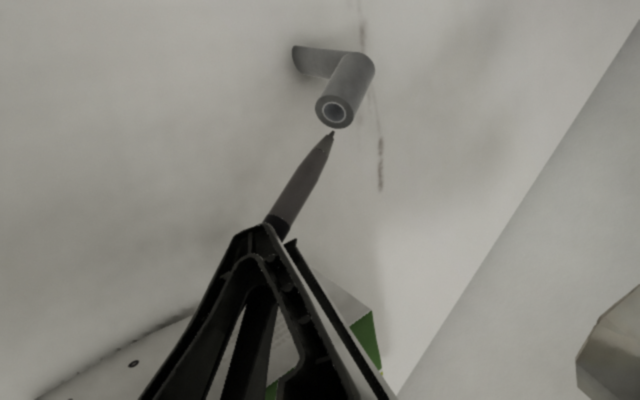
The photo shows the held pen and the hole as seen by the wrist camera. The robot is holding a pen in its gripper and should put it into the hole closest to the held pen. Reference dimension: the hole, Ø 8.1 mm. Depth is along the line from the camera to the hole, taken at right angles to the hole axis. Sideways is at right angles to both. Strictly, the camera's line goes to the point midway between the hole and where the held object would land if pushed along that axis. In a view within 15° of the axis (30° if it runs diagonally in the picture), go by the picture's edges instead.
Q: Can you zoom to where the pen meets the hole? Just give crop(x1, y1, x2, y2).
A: crop(260, 60, 370, 170)
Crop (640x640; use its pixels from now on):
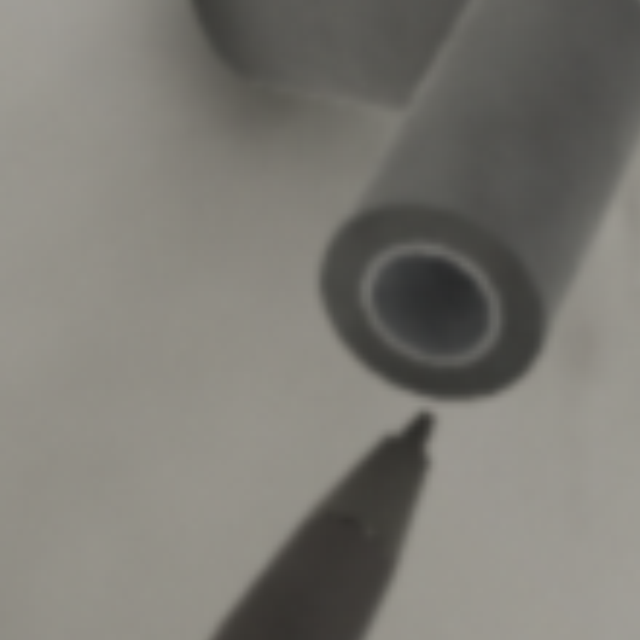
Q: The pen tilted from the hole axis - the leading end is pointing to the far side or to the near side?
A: near side
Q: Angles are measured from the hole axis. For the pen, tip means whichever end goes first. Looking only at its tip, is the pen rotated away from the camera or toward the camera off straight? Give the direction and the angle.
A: Toward the camera, 15°
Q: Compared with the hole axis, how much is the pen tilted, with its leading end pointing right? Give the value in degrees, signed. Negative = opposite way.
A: 4
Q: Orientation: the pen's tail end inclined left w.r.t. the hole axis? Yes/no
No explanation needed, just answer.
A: yes
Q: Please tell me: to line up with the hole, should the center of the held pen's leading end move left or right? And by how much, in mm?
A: left, 3 mm
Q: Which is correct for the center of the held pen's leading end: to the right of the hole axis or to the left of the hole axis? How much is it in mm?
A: right, 3 mm
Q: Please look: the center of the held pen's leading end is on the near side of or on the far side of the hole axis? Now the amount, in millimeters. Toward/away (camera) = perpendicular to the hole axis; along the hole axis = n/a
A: far side, 6 mm
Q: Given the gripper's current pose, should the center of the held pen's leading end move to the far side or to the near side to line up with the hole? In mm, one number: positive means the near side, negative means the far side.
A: 6
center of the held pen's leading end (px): (430, 412)
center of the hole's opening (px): (431, 305)
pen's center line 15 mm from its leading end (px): (325, 585)
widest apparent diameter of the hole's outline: 125 px
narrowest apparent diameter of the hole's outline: 95 px
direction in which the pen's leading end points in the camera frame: [0.46, -0.80, 0.40]
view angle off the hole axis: 41°
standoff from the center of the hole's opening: 3 mm
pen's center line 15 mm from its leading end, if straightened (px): (355, 559)
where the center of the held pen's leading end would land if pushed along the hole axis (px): (442, 387)
